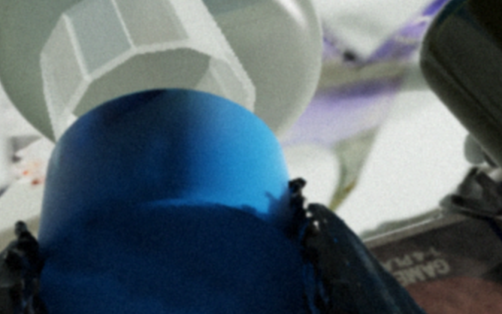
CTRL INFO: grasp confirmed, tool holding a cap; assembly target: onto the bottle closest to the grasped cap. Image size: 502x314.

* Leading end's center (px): [166, 186]
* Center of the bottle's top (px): [159, 126]
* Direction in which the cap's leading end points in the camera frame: [-0.03, -0.61, 0.79]
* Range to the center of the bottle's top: 11.6 cm
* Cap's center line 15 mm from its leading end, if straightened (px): [195, 260]
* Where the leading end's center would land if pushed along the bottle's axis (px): [156, 160]
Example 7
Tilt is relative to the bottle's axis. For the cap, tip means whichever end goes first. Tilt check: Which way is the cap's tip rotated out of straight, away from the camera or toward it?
The tip is rotated 7° away from the camera.
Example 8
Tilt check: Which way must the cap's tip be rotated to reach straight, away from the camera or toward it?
The tip must be rotated 7° toward the camera.
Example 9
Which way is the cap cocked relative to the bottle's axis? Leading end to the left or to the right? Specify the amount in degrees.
12° right
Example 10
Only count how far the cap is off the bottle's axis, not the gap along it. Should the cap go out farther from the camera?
No
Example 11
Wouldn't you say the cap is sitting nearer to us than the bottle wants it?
No
